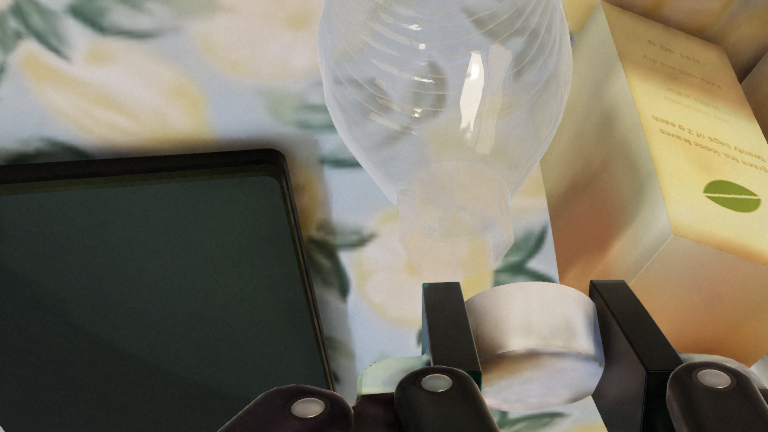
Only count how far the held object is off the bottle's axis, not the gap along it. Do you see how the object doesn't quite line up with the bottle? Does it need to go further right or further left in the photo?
It needs to go further left.
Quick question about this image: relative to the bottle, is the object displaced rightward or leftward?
It's displaced rightward.
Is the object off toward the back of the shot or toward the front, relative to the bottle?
Toward the back
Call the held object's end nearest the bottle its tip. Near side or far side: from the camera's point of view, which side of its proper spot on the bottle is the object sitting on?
Far side
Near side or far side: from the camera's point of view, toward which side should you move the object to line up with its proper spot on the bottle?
Near side
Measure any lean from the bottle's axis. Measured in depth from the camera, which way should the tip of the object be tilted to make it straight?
Away from the camera
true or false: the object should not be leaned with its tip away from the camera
false
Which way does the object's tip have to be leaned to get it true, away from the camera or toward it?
Away
